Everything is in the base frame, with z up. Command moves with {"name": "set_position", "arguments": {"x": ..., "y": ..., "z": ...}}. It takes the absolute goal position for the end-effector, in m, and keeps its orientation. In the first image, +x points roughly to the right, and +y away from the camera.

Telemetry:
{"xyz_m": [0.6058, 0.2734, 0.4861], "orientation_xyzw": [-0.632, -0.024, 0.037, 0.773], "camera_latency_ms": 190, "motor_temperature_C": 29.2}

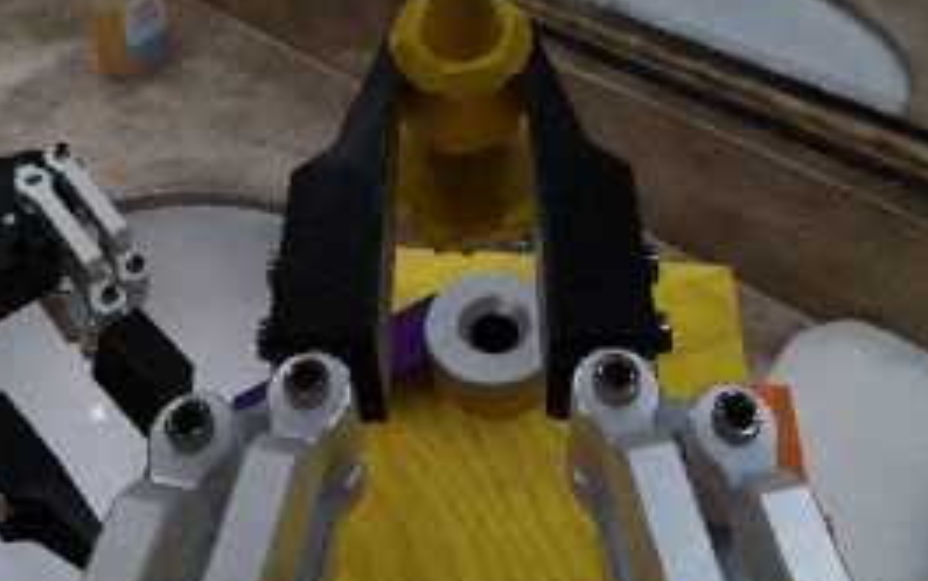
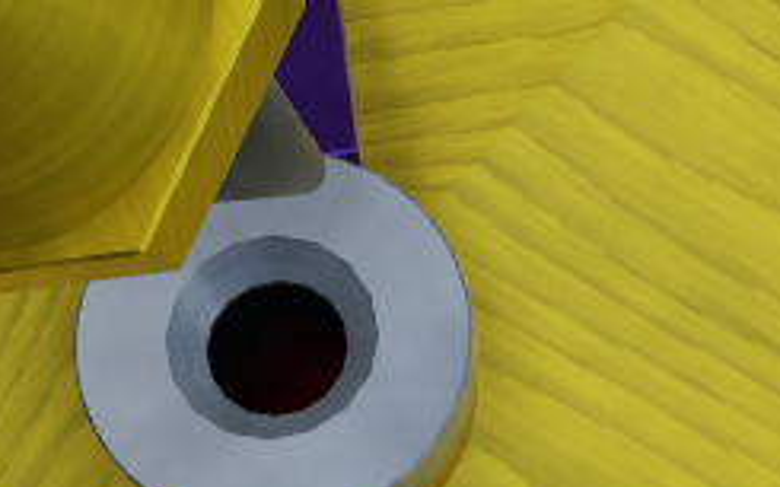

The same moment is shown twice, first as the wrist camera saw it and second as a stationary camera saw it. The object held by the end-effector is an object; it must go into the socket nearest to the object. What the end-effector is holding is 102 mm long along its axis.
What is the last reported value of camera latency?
190 ms
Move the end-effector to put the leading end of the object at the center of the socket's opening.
{"name": "set_position", "arguments": {"x": 0.6117, "y": 0.2676, "z": 0.4706}}
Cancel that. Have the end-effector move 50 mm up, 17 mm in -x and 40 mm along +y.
{"name": "set_position", "arguments": {"x": 0.5888, "y": 0.3134, "z": 0.5361}}
